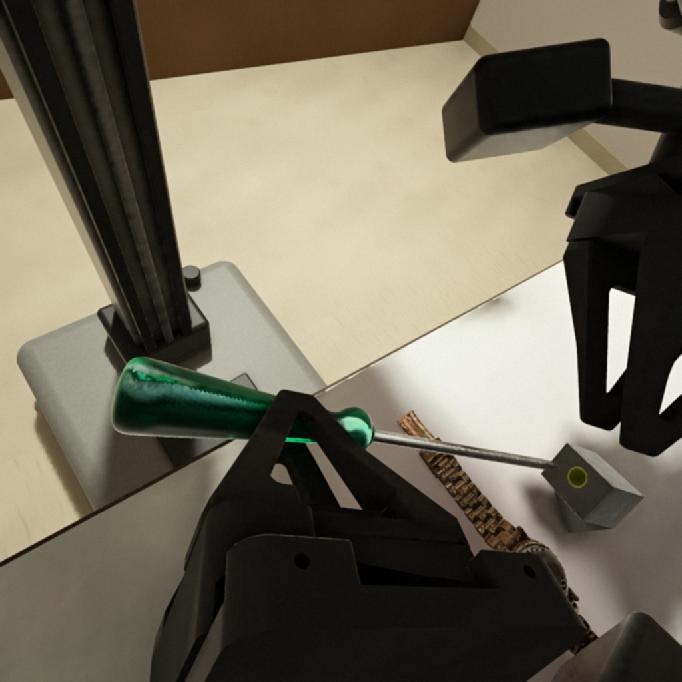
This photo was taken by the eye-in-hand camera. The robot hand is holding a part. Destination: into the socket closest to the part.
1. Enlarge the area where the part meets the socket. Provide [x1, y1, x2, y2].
[510, 440, 610, 540]
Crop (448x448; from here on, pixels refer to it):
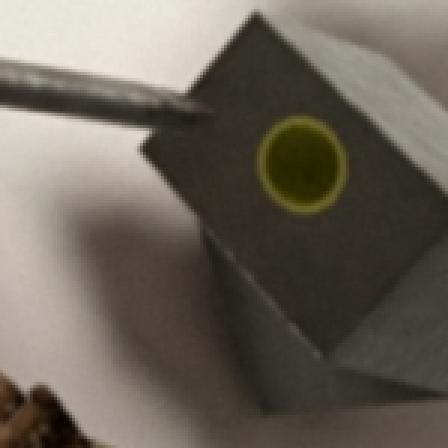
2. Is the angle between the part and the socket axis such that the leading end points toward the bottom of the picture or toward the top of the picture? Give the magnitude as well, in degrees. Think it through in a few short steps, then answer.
Leading end at (219, 118)
20 mm back along its center line: (102, 99)
If it were straight, that would be at (107, 82)
The difference has a component of 17.5 px toward the bottom of the picture
At about 8.68 px/mm, that's 17.5 / 8.68 = 2.0 mm
Its back end leans asin(2.0 / 20) = 6° that way, so its leading end points toward the top of the picture
So: 6 degrees up
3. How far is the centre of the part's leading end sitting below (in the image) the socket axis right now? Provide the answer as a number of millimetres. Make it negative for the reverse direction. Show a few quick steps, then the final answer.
Leading end at (219, 118), socket at (301, 164)
Gap along the axis ≈ 15.8 mm
Pushed straight in, it lands at (303, 145)
Its miss has a component of 18.7 px toward the top of the picture
Scale that way ≈ 8.17 px/mm
Offset = 18.7 / 8.17 = 2.3 mm
So: -2.3
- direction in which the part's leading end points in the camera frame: [0.89, 0.23, 0.39]
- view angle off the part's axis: 37 degrees
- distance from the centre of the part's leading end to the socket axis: 2.3 mm
